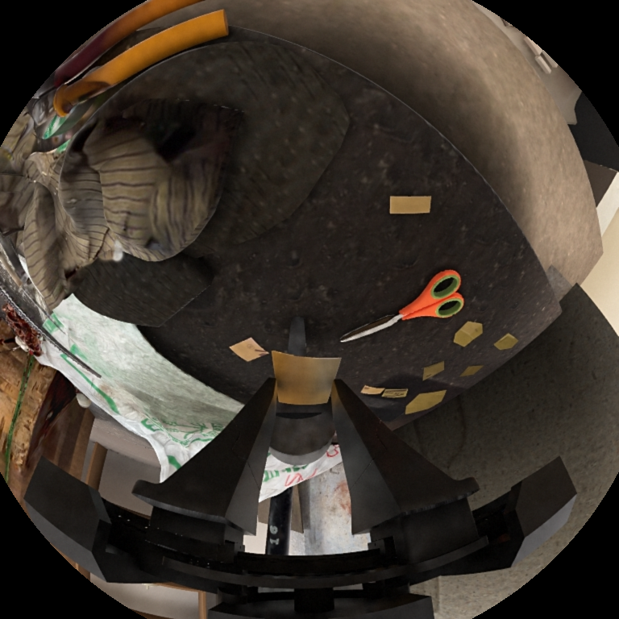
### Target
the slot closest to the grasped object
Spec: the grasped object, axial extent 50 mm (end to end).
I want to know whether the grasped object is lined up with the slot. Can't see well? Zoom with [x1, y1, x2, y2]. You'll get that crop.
[260, 310, 390, 440]
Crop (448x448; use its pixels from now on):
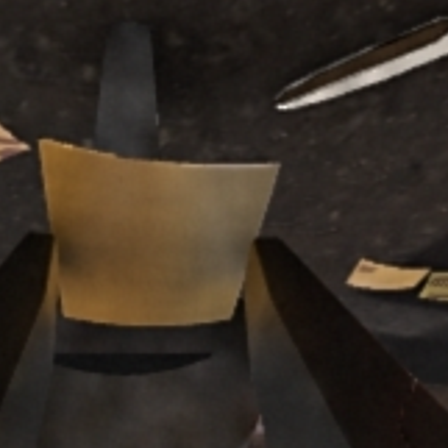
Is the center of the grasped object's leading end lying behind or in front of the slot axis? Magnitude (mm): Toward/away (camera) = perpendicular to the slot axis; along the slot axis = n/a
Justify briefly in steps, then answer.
Leading end at (147, 322), slot at (123, 364)
Gap along the axis ≈ 9.2 mm
Pushed straight in, it lands at (148, 344)
Its miss has a component of 18.9 px away from the viewer
Scale that way ≈ 5.23 px/mm
Offset = 18.9 / 5.23 = 3.6 mm
Answer: 3.6 mm behind
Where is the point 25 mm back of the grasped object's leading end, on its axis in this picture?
(146, 250)
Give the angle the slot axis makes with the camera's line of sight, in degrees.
21
